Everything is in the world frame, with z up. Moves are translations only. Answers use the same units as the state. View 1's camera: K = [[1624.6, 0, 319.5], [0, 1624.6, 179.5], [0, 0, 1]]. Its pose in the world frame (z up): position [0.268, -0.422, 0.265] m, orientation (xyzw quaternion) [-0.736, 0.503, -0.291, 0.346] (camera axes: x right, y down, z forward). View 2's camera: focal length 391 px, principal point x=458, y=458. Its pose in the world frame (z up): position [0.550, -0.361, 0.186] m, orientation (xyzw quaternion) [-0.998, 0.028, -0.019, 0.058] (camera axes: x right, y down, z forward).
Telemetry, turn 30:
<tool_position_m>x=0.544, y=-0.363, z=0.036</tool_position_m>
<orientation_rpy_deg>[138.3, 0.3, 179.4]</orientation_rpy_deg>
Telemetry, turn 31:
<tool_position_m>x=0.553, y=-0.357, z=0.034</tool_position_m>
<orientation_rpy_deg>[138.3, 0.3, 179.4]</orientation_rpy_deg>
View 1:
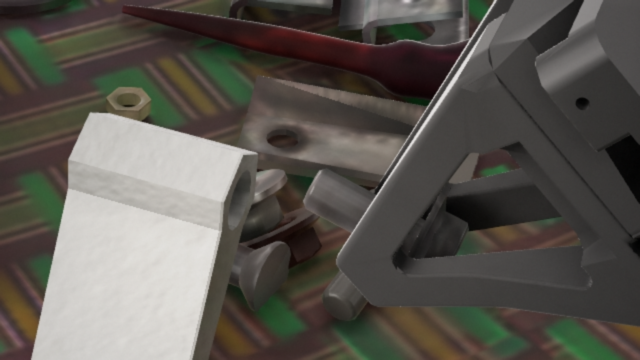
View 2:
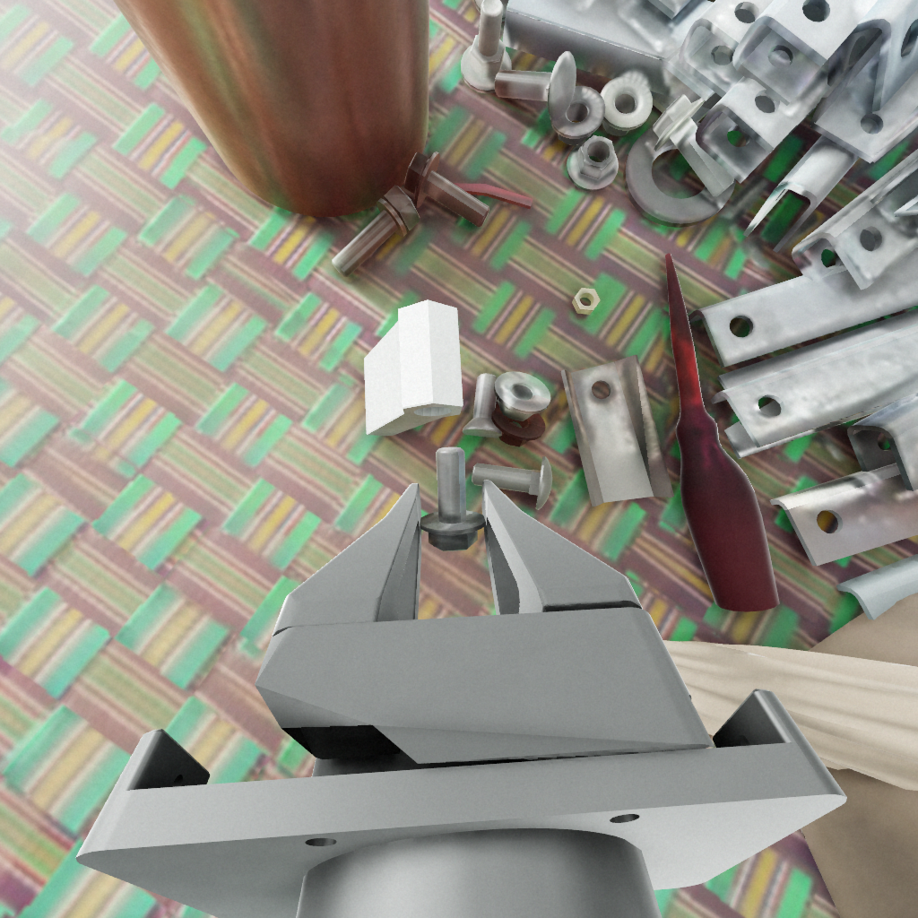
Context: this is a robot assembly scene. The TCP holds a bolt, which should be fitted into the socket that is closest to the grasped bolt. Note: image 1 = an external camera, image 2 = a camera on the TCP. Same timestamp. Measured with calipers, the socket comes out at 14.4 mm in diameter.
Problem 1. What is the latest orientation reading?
[138.3, 0.3, 179.4]
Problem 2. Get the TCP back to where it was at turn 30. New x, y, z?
x=0.544, y=-0.363, z=0.036
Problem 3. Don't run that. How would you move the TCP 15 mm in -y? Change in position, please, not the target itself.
x=0.000, y=-0.015, z=0.000
